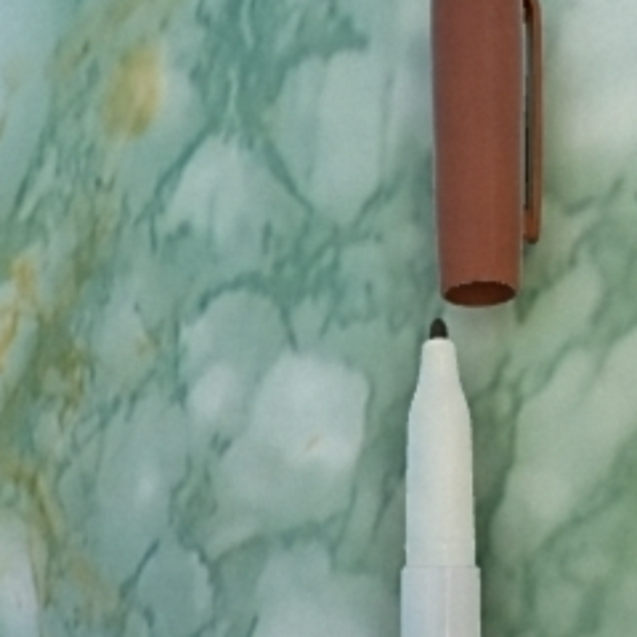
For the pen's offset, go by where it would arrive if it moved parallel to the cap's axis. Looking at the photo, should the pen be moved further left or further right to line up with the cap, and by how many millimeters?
Further right, 5.4 mm
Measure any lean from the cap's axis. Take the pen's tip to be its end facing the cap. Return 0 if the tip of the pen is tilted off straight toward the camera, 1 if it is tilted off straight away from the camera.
1
